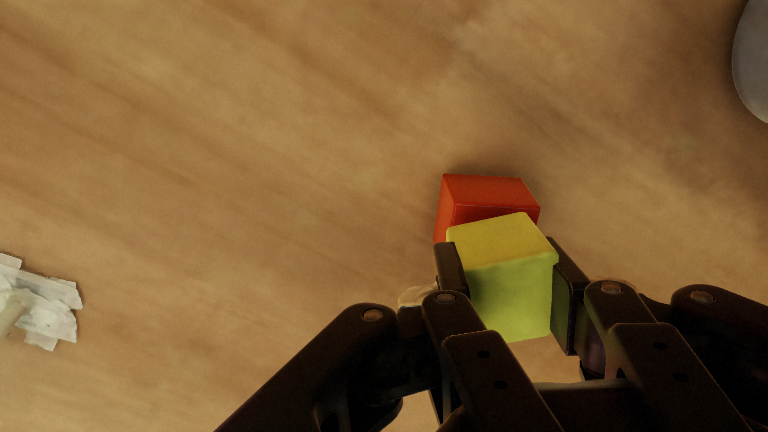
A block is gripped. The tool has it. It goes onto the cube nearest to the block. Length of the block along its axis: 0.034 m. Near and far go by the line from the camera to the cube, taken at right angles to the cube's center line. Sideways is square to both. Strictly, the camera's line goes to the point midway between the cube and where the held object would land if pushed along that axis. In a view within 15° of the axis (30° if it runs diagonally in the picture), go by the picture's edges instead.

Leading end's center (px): (485, 255)
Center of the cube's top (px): (490, 243)
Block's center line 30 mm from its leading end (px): (504, 297)
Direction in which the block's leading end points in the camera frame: [0.00, -0.35, 0.94]
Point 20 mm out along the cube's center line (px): (504, 273)
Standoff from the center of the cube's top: 9.6 mm
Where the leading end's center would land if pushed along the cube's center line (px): (479, 241)

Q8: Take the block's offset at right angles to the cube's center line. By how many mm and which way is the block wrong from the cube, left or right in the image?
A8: 3.6 mm left

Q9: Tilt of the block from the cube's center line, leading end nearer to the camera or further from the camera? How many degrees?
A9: Further, 7°

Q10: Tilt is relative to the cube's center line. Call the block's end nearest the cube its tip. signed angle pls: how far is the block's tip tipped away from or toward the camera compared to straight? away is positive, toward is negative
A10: +7°
